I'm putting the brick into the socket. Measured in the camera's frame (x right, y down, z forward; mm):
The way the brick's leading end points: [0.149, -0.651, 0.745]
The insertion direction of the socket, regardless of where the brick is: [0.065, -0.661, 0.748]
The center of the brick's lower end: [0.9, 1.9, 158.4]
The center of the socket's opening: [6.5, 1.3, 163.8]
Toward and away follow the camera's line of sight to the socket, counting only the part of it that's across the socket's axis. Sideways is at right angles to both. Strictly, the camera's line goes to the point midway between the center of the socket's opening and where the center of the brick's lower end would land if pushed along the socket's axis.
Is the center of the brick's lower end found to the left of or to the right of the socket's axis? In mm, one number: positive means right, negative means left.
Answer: -5.4
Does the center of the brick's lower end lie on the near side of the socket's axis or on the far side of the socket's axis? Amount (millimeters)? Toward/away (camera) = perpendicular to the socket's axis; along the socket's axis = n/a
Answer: 2.9 mm to the near side
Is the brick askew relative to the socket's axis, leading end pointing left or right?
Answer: Right
